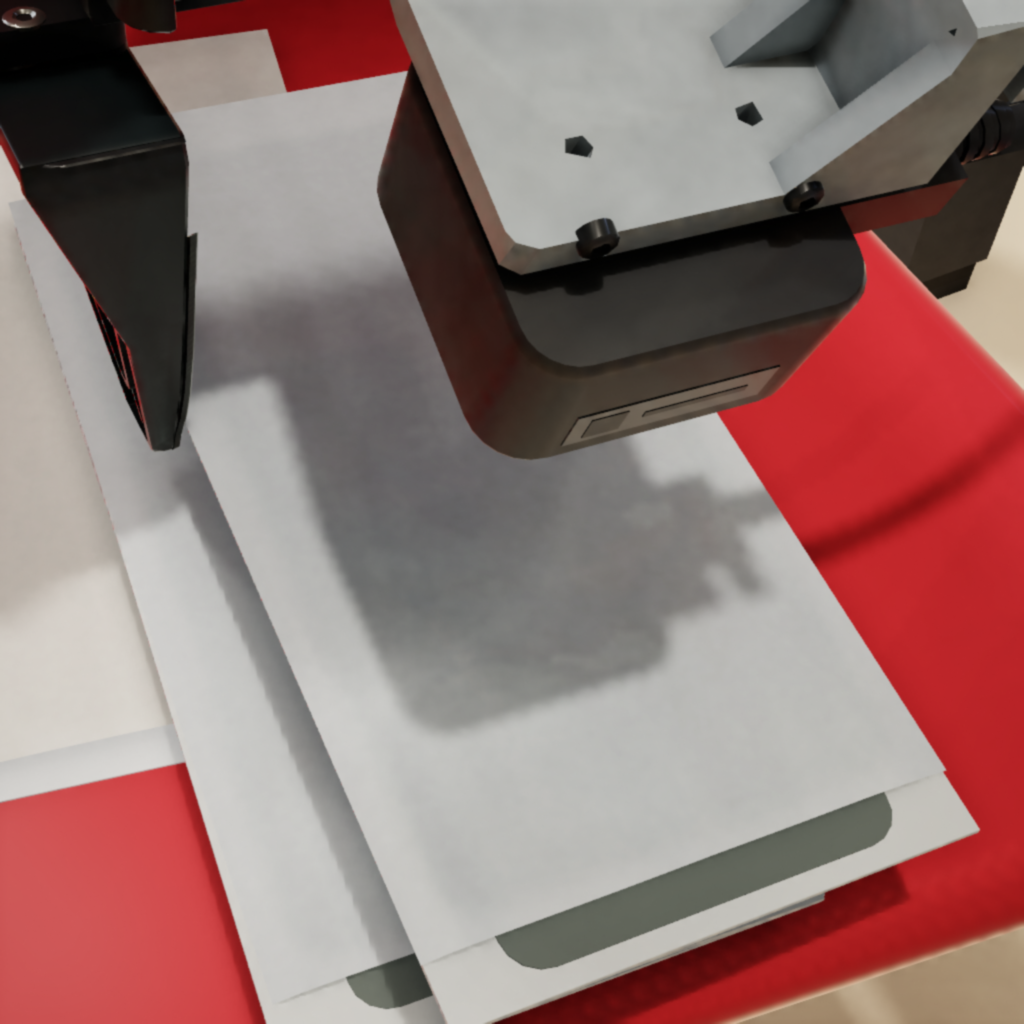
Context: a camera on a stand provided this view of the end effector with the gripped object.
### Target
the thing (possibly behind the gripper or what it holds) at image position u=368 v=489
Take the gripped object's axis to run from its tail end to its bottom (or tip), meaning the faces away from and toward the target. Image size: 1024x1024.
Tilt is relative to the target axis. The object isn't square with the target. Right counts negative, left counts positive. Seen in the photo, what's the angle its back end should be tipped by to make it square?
4°
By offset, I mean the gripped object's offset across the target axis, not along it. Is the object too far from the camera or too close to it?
Too close to the camera, by 3.9 mm.
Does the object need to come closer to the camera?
No.
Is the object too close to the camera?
Yes.
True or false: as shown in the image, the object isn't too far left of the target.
True
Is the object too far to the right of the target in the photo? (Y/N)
Y
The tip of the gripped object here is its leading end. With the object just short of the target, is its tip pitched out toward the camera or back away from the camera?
Out toward the camera
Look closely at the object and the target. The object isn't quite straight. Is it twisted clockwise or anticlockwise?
anticlockwise
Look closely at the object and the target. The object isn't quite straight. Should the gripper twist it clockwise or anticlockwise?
clockwise
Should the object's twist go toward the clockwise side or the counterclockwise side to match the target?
clockwise
